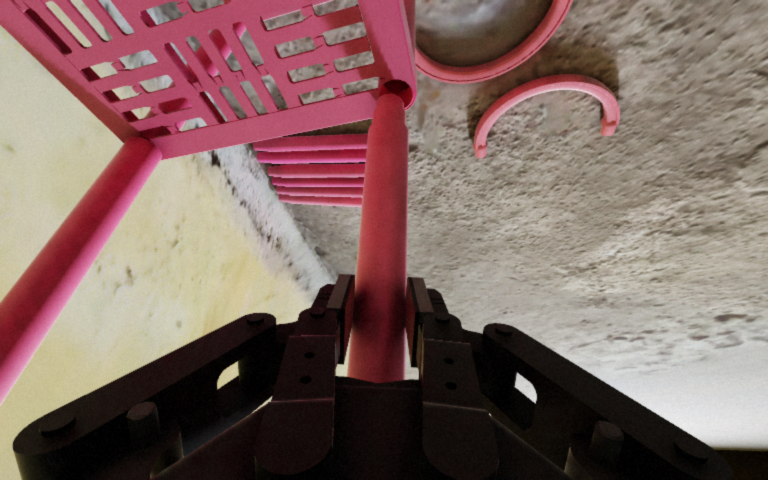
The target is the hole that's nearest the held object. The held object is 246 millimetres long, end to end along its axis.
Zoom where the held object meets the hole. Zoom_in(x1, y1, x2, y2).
zoom_in(300, 50, 450, 200)
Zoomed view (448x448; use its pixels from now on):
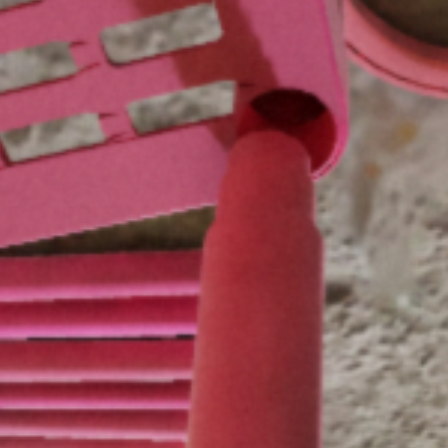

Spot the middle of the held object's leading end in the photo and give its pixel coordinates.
[268, 165]

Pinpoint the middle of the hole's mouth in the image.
[286, 135]

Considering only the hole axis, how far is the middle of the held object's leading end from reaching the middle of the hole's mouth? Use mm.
3.8 mm

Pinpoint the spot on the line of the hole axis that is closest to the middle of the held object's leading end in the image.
[286, 145]

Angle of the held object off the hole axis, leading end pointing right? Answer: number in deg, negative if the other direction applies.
-1

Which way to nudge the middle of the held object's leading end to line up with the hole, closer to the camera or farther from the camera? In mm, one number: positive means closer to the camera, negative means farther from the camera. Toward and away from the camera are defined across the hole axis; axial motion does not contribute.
4.9

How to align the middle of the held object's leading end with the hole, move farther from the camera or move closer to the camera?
closer

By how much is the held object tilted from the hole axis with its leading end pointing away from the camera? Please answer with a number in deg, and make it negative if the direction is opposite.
-9
